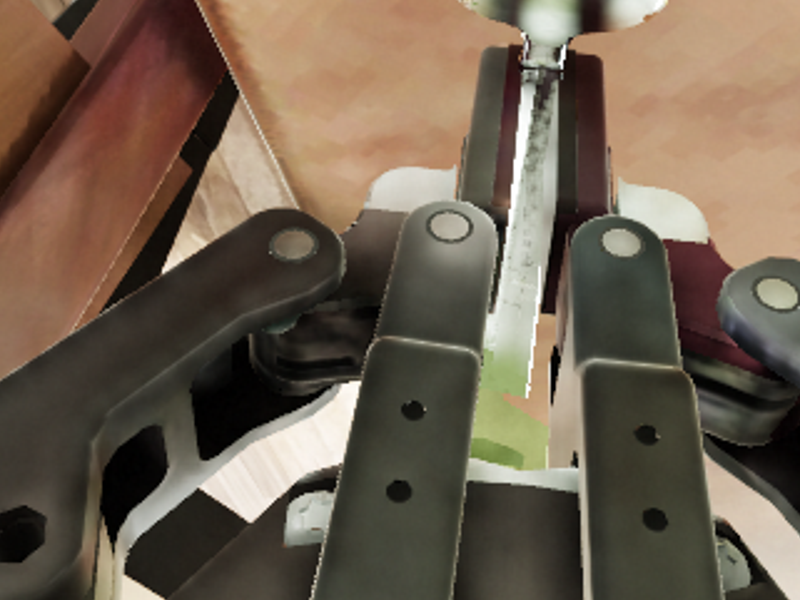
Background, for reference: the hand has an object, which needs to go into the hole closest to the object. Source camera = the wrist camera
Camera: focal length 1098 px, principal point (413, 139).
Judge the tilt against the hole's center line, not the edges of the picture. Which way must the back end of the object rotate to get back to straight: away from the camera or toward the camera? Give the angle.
Away from the camera, 15°

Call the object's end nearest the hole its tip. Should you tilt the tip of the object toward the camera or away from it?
toward

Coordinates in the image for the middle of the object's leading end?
(488, 388)

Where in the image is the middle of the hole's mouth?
(479, 449)

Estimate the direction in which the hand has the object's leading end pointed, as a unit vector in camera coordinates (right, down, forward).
[-0.01, 0.60, 0.80]

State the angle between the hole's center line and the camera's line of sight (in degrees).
37 degrees

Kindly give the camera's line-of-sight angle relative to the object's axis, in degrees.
25 degrees

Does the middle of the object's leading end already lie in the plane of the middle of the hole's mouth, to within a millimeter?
no

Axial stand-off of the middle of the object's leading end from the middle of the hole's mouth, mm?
22.5 mm

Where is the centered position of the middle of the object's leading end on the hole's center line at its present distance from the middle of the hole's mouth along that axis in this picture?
(487, 388)

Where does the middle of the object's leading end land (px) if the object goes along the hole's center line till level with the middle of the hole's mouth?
(480, 449)

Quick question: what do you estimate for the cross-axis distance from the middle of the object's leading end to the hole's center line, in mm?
0.1 mm
